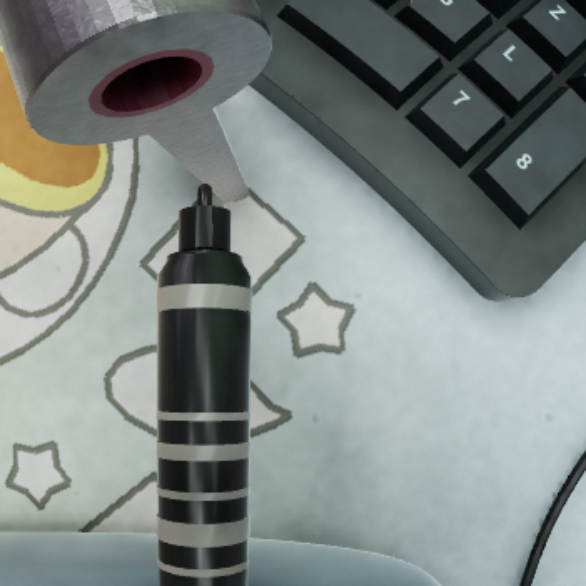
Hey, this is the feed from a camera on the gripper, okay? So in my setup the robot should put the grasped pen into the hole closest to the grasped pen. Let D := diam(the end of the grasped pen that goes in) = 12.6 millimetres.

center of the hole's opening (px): (151, 85)
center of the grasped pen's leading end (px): (205, 183)
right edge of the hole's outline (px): (202, 67)
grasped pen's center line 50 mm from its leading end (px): (203, 548)
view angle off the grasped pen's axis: 72 degrees
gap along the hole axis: 13.1 mm
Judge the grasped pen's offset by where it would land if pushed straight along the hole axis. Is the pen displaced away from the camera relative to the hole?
Yes
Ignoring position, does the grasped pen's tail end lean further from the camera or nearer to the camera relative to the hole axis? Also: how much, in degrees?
nearer, 2 degrees
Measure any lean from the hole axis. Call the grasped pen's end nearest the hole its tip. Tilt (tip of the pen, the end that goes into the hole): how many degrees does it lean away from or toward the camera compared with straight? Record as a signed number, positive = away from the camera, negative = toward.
2°
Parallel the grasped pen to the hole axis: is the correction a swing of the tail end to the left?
no
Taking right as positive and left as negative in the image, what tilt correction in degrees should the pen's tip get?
-20°
